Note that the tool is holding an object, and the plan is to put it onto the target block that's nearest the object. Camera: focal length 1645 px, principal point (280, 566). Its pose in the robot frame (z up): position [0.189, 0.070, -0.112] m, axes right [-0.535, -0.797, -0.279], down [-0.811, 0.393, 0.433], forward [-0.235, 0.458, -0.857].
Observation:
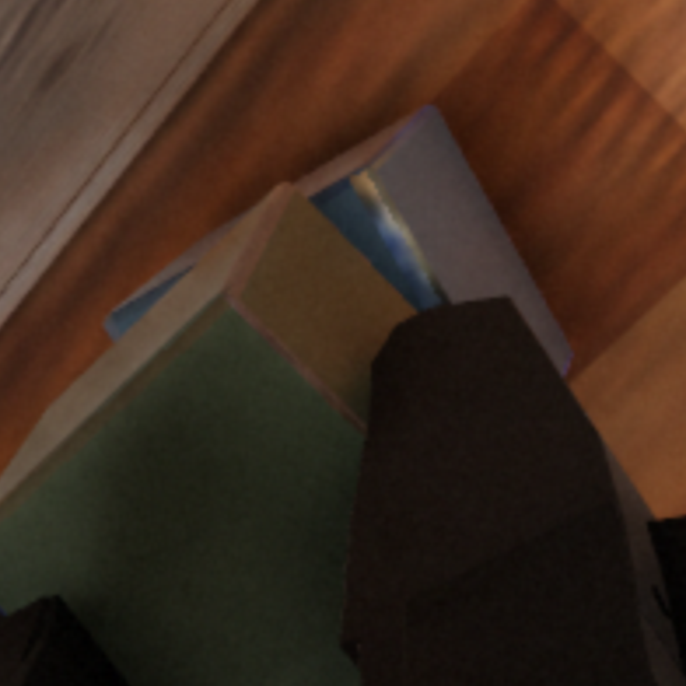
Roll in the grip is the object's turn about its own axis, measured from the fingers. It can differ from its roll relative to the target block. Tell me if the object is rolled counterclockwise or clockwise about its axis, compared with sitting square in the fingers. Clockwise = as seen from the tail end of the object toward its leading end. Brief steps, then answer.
Across its leading end, its midline runs from (161, 295) to (404, 537)
Square in the fingers, that would run from (189, 274) to (376, 555)
So it's rolled about 12° counterclockwise
So: counterclockwise

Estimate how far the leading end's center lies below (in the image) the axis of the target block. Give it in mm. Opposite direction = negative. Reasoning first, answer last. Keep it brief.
Leading end at (285, 419), target block at (309, 391)
Gap along the axis ≈ 7.6 mm
Pushed straight on, it lands at (309, 389)
Its miss has a component of 1.9 px toward the top of the picture
Scale that way ≈ 10.59 px/mm
Offset = 1.9 / 10.59 = 0.2 mm
So: -0.2

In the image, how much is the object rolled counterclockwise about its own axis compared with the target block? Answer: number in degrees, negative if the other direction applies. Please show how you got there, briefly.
Across its leading end, its midline runs from (161, 295) to (404, 537)
Matched to the target block, that would run from (189, 274) to (375, 555)
So it's rolled about 12° counterclockwise
So: 12

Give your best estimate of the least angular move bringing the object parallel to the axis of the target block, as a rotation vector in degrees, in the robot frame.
[-7, 5, 0]

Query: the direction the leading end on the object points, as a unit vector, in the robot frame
[0.09, 0.12, -0.99]

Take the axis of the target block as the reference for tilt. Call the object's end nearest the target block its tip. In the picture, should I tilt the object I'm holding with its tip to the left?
No

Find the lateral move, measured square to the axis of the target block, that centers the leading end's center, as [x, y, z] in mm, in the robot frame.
[-0.2, 0.1, 0.0]
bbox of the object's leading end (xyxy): [45, 173, 534, 634]
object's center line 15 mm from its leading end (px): (260, 492)
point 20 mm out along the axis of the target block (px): (242, 478)
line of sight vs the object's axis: 23 degrees
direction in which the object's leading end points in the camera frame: [0.13, -0.45, 0.88]
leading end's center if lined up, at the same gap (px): (286, 421)
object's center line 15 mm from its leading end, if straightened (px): (232, 488)
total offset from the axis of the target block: 0.2 mm
